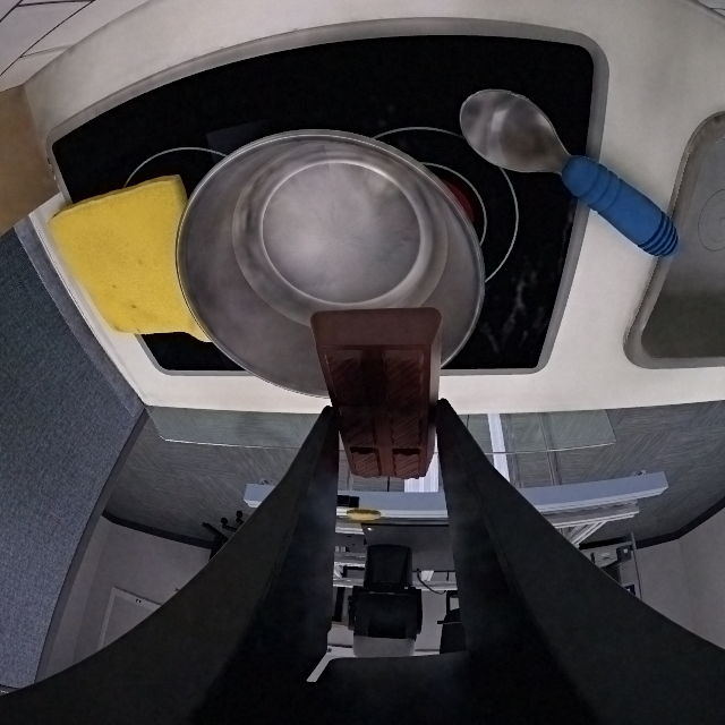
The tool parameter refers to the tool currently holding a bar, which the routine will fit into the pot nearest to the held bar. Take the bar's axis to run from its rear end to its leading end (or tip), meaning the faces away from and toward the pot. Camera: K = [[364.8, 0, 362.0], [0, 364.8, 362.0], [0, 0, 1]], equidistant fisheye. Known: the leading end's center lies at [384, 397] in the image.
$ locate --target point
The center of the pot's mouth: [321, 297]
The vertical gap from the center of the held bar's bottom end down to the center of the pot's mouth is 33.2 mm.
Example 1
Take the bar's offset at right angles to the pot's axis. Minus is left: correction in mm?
-26.5 mm
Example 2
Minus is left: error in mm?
26.5 mm
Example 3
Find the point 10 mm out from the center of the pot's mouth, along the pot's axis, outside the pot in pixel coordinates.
[316, 314]
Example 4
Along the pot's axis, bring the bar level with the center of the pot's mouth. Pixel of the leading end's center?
[388, 329]
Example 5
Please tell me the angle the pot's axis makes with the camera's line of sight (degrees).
38
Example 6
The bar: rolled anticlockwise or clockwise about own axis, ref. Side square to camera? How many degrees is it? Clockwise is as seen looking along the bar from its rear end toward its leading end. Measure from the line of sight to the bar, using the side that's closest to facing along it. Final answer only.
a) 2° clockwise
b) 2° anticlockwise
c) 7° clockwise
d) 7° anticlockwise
d
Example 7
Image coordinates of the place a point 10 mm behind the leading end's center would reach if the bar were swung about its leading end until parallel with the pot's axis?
[382, 422]
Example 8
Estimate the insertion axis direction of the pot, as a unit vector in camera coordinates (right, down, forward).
[0.09, -0.72, 0.69]
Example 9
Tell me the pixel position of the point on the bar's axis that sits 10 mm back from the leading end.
[382, 422]
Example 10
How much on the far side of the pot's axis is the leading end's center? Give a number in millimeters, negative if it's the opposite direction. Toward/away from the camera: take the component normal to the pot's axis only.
+10.3
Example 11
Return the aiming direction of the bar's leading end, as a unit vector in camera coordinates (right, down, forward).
[0.09, -0.71, 0.70]
